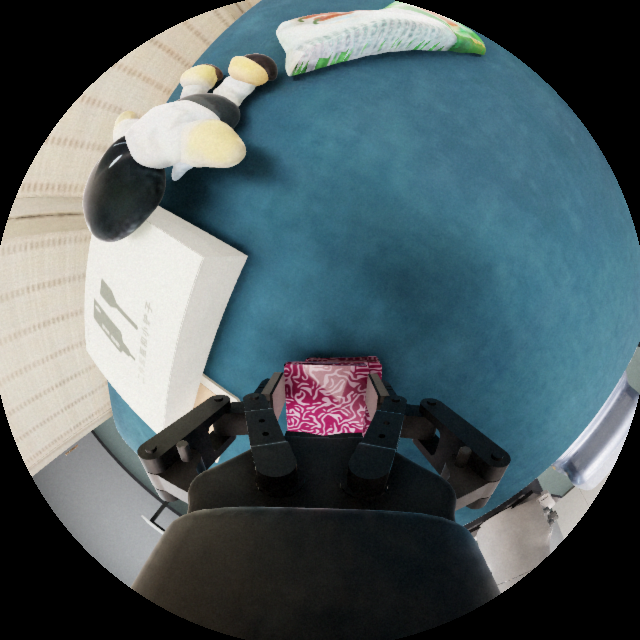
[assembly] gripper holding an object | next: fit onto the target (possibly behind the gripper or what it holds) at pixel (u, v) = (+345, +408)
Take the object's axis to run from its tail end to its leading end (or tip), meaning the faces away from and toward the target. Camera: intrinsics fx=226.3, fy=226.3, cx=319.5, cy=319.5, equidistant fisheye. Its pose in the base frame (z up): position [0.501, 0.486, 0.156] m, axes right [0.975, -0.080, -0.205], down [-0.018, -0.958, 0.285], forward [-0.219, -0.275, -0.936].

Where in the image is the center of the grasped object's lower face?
(324, 414)

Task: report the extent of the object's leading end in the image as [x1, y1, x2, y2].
[284, 360, 368, 454]

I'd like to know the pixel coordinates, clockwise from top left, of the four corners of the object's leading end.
(284, 360), (368, 362), (356, 454), (289, 452)

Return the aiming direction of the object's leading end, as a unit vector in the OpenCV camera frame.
[0.04, -0.20, 0.98]

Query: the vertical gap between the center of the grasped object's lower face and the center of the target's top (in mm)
18.6 mm

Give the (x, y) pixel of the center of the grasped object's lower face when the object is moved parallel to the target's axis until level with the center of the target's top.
(328, 400)

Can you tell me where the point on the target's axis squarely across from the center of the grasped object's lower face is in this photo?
(342, 423)

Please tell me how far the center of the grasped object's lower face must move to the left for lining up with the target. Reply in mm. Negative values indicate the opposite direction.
-14.6

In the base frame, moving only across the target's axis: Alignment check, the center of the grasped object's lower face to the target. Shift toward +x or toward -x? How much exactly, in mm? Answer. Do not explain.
+x, 13.2 mm

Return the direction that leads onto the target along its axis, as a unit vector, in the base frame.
[0.00, 0.00, -1.00]

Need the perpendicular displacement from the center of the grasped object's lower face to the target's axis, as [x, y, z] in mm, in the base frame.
[13.2, -7.8, 0.0]

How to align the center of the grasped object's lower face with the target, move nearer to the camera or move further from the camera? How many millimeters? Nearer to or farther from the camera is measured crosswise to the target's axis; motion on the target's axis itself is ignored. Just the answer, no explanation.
further, 4.7 mm

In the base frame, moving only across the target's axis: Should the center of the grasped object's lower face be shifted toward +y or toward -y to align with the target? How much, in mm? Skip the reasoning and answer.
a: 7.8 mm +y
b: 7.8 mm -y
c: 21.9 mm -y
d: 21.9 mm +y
b

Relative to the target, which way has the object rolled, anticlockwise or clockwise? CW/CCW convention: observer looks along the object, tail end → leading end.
clockwise

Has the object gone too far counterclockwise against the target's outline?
No

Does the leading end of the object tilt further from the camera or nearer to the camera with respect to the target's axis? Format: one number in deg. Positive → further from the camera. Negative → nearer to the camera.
7

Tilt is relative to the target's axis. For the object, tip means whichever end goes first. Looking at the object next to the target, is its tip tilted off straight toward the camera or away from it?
Its tip is tilted off away from the camera.
